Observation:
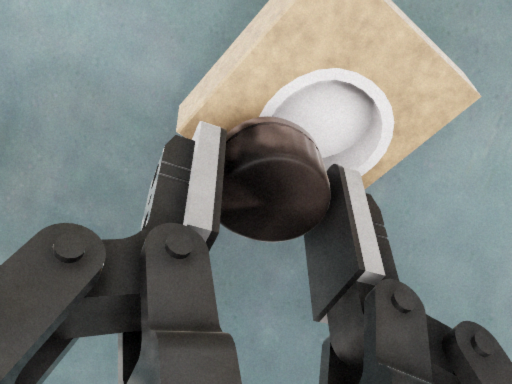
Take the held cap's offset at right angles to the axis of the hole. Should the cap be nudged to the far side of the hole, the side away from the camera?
No
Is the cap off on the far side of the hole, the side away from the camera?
Yes
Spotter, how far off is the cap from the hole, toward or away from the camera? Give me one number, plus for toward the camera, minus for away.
-2.9 mm
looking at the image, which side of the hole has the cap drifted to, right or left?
left
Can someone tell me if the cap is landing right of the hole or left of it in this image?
It's landing left of it.
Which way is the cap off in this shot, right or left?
It's off to the left.
